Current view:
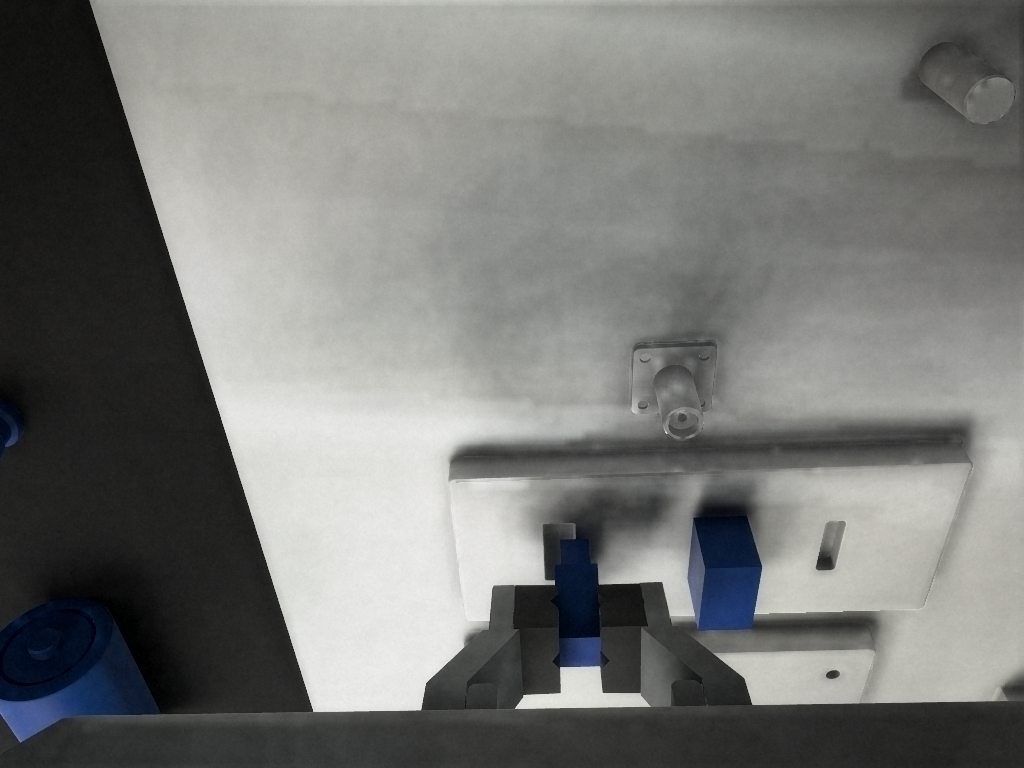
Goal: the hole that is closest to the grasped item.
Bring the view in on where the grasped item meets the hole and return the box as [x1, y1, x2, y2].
[480, 450, 720, 690]
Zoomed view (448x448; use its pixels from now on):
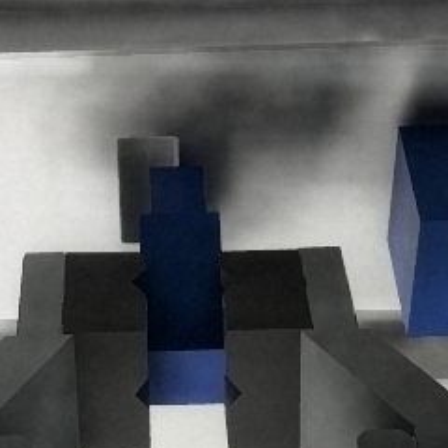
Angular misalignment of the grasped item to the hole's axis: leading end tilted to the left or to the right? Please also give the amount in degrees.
1 deg right
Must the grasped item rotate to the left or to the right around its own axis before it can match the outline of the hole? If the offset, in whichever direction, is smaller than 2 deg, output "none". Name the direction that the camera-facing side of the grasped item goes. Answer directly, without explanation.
none
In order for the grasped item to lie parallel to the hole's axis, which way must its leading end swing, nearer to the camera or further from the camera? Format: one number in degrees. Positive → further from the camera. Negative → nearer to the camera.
-2
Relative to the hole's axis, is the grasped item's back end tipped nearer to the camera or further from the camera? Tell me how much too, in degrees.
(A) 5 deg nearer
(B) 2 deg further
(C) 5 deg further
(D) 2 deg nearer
D
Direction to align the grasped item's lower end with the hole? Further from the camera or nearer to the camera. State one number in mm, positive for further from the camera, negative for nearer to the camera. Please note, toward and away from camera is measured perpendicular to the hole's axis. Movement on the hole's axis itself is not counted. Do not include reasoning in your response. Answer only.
-4
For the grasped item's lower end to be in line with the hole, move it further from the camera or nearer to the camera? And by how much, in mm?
4 mm nearer
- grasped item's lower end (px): x=178, y=217
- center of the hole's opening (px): x=148, y=191
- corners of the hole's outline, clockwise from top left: x=116, y=138, x=177, y=136, x=179, y=242, x=121, y=243
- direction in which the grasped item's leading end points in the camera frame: [0.02, -0.56, 0.82]
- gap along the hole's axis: 1 mm
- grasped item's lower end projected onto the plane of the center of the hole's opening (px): x=177, y=210
